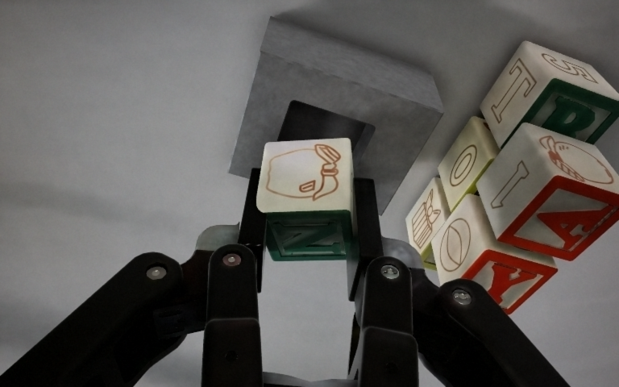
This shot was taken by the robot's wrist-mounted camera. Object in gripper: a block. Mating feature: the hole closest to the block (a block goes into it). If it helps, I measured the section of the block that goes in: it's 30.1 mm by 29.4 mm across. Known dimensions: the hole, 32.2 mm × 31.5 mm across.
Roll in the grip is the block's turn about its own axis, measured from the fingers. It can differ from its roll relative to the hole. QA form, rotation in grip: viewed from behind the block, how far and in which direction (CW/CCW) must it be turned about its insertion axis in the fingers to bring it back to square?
13° CW
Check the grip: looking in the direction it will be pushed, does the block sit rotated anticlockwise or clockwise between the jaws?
It sits rotated anticlockwise between the jaws.
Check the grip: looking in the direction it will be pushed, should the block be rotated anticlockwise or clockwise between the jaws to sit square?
It should be rotated clockwise between the jaws.
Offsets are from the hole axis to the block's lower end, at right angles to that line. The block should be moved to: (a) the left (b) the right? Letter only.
b
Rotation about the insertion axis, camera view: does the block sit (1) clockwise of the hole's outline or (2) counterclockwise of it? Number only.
2
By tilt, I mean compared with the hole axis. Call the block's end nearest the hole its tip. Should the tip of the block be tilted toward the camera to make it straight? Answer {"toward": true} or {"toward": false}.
{"toward": false}
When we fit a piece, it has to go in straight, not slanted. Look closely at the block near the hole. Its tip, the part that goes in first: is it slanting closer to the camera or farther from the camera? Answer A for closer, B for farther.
A
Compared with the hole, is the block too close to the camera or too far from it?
Too far
